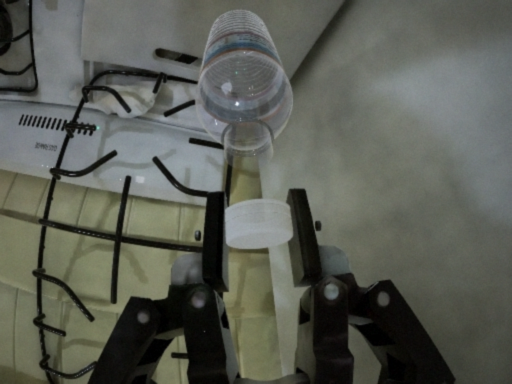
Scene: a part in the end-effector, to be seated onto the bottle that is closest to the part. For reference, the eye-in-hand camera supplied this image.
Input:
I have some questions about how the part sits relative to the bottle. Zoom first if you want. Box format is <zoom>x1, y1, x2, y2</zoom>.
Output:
<zoom>140, 90, 350, 300</zoom>
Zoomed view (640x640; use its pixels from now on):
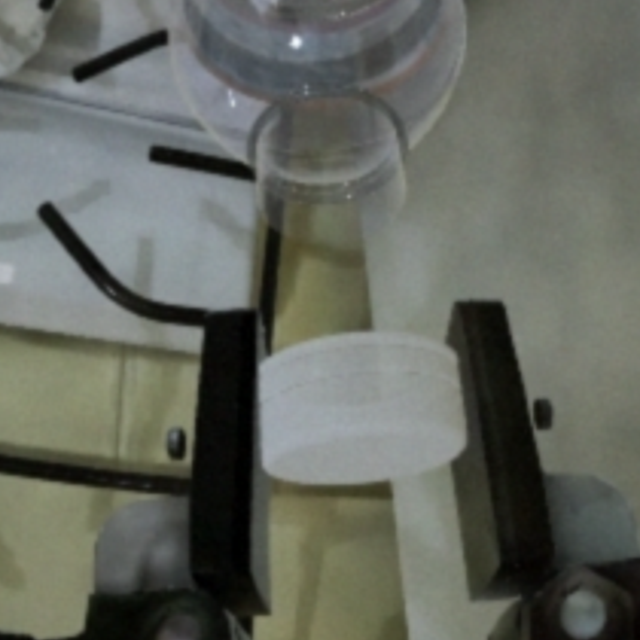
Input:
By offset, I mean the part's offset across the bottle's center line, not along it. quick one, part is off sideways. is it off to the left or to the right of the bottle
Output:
to the right
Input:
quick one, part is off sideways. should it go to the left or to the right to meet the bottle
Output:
to the left
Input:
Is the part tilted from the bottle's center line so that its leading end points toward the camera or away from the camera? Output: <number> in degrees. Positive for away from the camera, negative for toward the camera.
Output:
-5
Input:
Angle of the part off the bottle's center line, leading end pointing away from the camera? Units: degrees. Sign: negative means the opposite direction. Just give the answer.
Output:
-5
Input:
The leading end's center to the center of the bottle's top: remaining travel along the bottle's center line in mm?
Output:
43.4 mm
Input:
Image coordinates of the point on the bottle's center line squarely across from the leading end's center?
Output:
(349, 376)
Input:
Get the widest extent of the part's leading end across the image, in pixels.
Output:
208 px
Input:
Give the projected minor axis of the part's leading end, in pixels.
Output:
77 px
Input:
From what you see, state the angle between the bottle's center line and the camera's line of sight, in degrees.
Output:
45°
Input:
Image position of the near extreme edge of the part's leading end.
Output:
(351, 331)
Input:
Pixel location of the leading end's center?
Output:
(355, 375)
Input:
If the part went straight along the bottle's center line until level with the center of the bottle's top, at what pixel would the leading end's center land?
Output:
(333, 152)
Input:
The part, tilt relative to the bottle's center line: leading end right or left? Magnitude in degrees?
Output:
0°
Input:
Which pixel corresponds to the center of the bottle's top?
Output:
(328, 152)
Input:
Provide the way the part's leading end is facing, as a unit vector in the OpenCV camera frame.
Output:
[-0.10, -0.89, 0.45]
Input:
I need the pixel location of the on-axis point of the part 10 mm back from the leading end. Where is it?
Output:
(362, 445)
